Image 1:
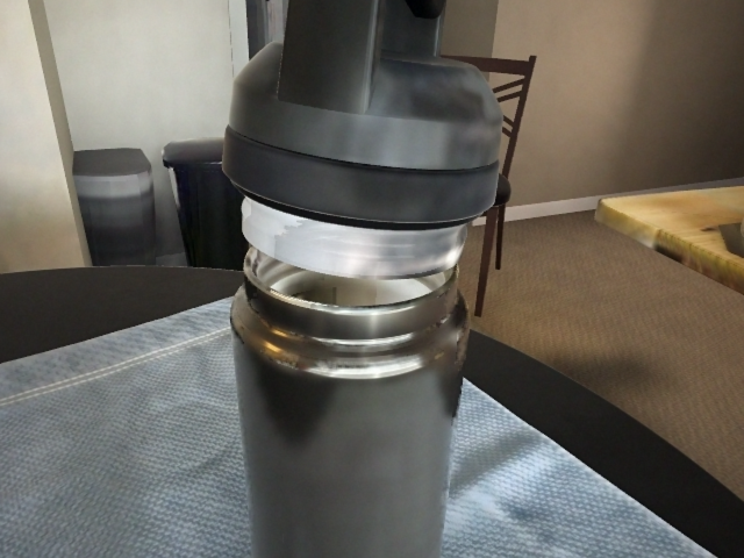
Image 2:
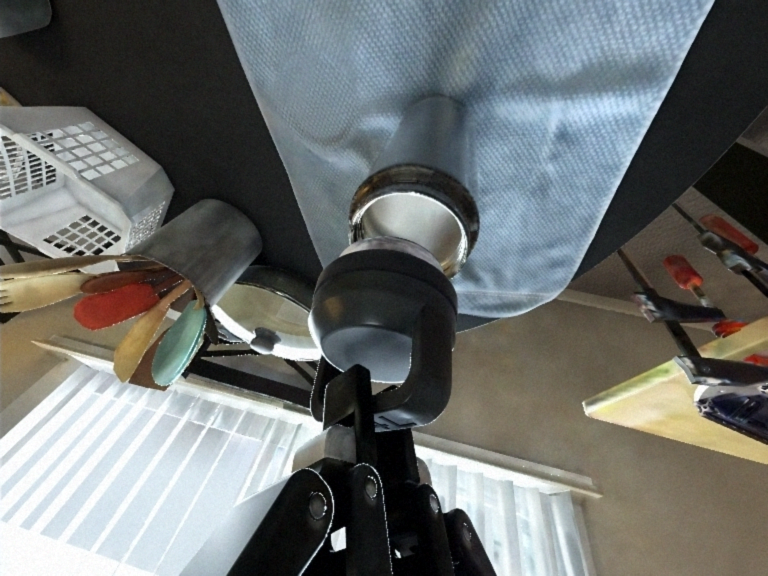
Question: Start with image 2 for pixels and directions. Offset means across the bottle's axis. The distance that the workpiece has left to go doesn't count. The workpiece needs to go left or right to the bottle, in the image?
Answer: Right

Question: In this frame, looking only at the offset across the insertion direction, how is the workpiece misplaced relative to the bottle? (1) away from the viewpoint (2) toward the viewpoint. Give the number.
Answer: 1

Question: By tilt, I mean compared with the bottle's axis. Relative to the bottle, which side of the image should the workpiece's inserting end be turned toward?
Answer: Right

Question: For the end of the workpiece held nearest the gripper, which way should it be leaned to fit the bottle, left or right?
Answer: left

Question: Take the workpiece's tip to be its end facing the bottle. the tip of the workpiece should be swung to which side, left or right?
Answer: right
